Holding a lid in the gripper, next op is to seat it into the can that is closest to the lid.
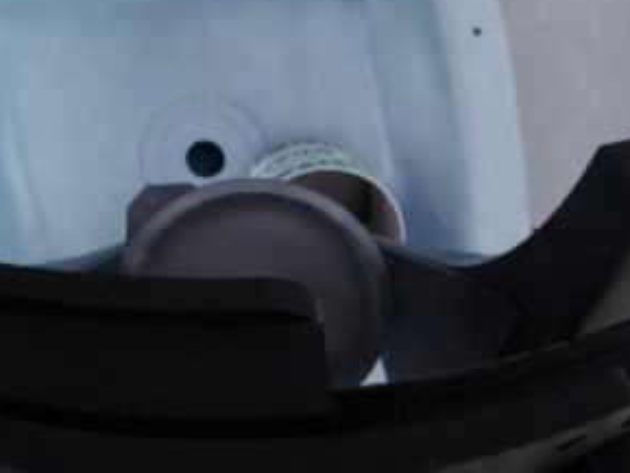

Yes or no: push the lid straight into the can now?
No. Swing the lid's tail end 13 deg to the far side, pivoting on its leading end. Shift the lid 24 mm right and 16 mm to the far side. Then push it straight in.
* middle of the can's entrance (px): [322, 245]
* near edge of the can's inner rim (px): [307, 171]
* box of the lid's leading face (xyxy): [136, 193, 367, 403]
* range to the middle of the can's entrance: 20.6 cm
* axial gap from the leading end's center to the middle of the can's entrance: 65 mm
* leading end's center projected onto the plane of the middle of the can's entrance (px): [249, 220]
